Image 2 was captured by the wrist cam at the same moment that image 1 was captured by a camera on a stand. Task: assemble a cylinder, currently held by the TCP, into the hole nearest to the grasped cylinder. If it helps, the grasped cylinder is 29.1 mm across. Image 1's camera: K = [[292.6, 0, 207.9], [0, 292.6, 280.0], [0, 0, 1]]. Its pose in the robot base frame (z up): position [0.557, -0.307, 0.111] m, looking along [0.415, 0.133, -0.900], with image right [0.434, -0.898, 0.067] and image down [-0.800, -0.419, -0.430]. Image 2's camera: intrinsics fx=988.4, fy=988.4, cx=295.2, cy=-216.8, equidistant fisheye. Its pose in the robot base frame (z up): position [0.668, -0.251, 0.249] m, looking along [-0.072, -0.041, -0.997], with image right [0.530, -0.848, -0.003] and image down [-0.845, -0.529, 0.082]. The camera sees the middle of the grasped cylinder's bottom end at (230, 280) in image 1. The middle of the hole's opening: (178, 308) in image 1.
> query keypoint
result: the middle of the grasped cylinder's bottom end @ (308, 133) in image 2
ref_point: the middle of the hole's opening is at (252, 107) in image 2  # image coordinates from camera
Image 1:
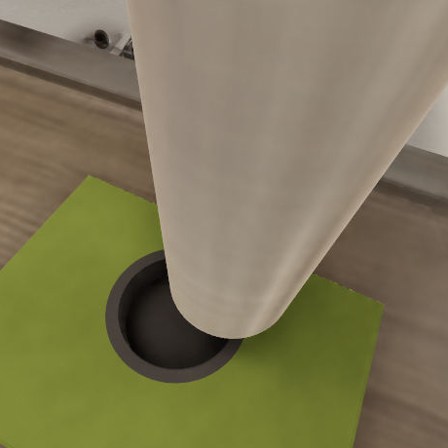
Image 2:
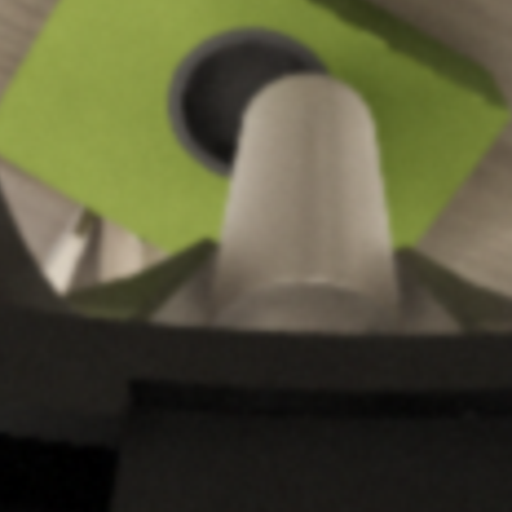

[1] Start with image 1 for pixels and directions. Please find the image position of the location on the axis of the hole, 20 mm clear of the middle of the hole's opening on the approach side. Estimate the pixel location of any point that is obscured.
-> (176, 278)
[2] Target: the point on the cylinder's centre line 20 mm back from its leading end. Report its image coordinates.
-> (242, 229)
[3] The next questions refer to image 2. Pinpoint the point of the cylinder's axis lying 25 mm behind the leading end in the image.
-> (306, 180)
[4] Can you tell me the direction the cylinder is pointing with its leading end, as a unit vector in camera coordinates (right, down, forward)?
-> [0.02, -0.03, 1.00]
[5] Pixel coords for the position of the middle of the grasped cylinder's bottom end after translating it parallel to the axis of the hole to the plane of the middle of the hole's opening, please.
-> (307, 106)
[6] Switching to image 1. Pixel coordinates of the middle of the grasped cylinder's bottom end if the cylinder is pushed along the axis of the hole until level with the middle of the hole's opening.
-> (222, 303)
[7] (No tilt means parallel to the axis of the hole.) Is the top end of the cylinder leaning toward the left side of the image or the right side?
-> Left side
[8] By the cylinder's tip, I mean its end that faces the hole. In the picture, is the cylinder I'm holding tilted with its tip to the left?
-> No
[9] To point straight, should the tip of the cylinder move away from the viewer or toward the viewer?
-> away
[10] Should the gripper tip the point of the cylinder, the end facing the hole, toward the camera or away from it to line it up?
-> Away from it
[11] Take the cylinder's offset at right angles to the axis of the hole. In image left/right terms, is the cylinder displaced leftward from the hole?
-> No
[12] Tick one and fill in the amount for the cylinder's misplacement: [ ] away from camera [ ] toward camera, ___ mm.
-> Away from camera, 3 mm
